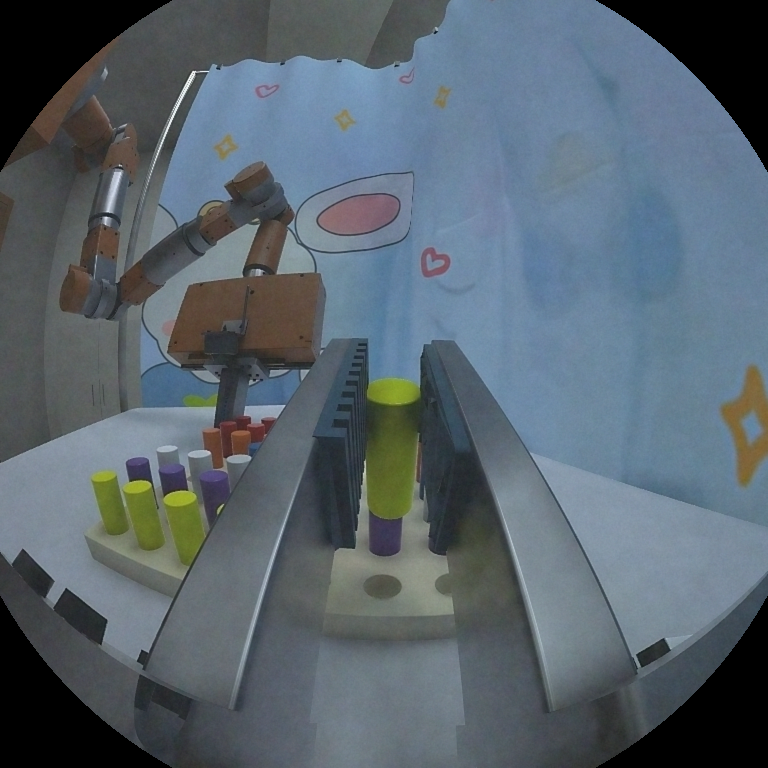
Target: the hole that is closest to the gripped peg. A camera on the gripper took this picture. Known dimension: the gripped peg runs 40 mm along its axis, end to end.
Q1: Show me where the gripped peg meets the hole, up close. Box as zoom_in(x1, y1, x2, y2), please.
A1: zoom_in(230, 380, 520, 670)
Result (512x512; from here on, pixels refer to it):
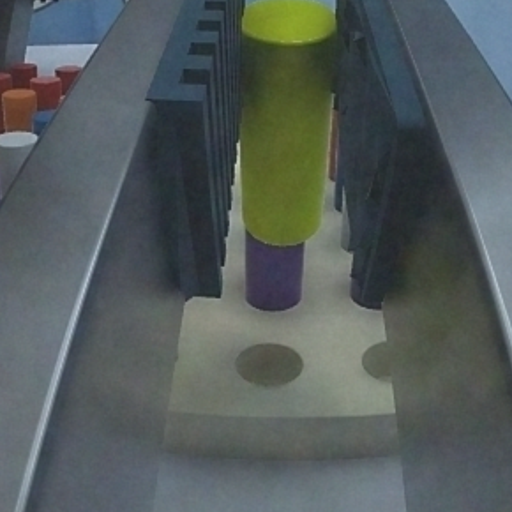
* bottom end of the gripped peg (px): [282, 216]
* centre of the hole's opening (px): [269, 363]
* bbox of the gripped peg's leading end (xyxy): [242, 189, 322, 247]
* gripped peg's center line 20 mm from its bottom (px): [284, 132]
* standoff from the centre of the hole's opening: 3.7 cm
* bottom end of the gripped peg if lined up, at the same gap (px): [272, 216]
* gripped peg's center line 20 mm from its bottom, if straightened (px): [285, 111]
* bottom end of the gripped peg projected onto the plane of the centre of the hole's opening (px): [278, 363]

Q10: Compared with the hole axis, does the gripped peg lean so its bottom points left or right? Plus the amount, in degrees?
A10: 0°

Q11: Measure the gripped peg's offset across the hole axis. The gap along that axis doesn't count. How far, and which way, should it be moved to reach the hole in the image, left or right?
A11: 2 mm left

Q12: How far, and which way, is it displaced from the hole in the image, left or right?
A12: 2 mm right

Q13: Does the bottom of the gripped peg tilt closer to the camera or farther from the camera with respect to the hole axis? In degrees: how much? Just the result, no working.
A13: 21° farther

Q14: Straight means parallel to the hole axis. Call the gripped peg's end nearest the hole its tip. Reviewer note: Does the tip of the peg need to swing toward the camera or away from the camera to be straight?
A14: The tip needs to swing 21° toward the camera.
